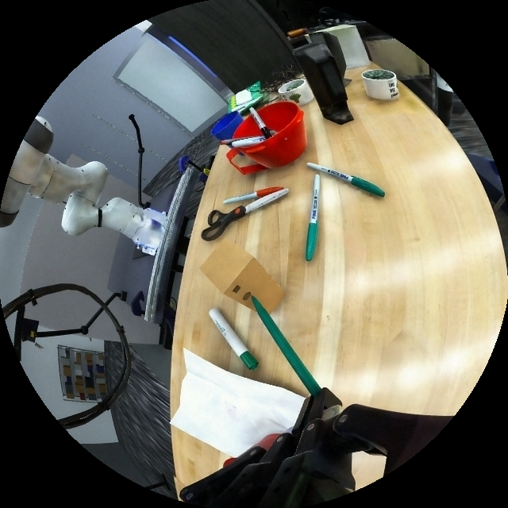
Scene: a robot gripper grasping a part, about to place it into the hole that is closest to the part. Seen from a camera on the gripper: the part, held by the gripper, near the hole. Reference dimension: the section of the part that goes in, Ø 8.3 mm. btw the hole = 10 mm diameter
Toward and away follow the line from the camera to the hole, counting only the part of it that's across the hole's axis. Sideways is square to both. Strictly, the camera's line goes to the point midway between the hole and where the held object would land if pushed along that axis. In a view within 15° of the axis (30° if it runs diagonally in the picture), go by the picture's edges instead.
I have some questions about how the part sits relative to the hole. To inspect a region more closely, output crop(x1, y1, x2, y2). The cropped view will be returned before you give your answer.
crop(190, 240, 290, 340)
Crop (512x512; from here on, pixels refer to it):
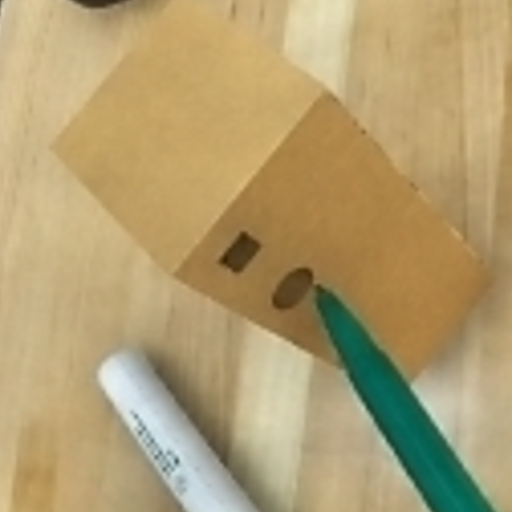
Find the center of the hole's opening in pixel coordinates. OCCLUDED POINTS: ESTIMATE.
(293, 289)
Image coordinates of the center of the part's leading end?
(315, 284)
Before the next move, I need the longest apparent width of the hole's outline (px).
53
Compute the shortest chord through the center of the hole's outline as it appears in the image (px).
28
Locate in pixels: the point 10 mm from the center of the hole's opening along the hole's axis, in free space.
(327, 319)
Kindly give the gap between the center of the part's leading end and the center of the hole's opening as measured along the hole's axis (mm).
2.8
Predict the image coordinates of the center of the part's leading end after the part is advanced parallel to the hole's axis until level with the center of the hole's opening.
(306, 276)
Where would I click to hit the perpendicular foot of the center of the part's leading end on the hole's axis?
(302, 297)
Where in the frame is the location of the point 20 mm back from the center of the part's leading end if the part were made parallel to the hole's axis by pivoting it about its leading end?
(388, 345)
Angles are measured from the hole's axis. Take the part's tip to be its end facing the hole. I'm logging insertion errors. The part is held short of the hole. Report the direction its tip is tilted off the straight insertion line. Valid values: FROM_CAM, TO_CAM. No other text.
FROM_CAM
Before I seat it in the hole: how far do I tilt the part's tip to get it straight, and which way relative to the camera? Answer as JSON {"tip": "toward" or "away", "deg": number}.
{"tip": "toward", "deg": 7}
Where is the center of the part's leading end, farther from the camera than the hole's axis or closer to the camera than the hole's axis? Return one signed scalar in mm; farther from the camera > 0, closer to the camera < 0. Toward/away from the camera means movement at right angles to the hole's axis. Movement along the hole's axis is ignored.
0.5
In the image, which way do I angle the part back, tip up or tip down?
Tip down
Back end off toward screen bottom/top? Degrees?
Toward screen bottom, 14°
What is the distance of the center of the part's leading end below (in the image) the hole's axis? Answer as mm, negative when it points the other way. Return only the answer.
-3.5
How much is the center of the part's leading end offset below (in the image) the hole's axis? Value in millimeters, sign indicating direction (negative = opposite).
-3.5
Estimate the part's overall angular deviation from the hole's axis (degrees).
15
